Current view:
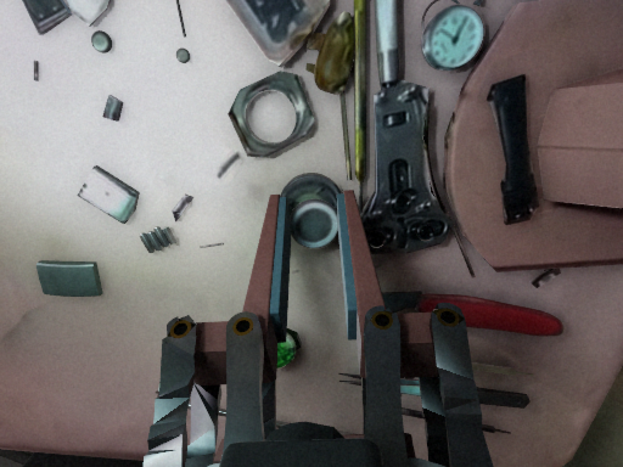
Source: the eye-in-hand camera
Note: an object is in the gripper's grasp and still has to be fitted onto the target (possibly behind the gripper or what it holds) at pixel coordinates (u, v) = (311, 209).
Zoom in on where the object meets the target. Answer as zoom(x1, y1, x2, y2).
zoom(240, 160, 410, 330)
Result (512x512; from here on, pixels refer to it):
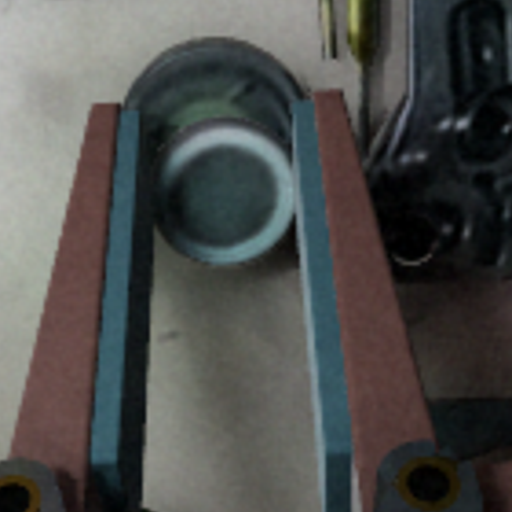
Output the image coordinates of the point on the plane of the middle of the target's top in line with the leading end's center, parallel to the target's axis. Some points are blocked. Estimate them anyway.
(225, 177)
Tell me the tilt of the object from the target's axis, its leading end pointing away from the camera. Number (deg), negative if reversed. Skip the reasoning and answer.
+4
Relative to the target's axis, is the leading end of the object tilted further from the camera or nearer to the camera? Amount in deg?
further, 4 deg
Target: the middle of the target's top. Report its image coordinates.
(214, 148)
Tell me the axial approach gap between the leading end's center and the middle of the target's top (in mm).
6.7 mm
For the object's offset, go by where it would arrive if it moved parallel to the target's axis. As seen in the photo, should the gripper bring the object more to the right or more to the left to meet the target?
It should bring it more to the left.
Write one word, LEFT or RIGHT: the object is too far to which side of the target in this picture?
RIGHT
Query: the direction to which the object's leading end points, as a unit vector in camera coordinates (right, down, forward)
[0.02, -0.29, 0.96]
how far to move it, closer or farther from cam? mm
closer, 4.8 mm
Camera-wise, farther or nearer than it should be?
Farther
